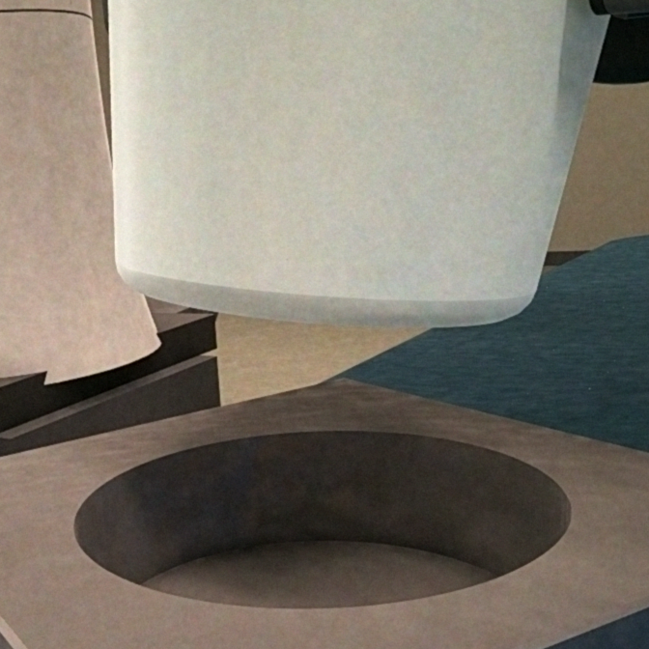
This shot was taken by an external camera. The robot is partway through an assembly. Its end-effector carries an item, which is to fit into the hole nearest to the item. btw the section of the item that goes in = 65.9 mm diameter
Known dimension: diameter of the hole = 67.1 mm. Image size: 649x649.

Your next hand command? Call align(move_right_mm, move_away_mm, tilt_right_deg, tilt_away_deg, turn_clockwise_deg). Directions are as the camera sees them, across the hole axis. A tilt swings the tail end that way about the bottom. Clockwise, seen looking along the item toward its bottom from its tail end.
align(-2.3, -24.5, -9, -1, 0)
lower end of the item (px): (314, 296)
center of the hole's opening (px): (308, 499)
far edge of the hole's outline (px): (306, 431)
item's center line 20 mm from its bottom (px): (329, 164)
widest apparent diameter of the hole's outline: 495 px
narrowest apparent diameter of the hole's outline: 177 px
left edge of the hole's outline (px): (79, 508)
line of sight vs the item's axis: 82.7°
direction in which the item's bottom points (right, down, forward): [-0.05, 0.95, 0.30]
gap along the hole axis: 24.9 mm
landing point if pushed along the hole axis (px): (321, 446)
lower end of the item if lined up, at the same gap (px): (299, 326)
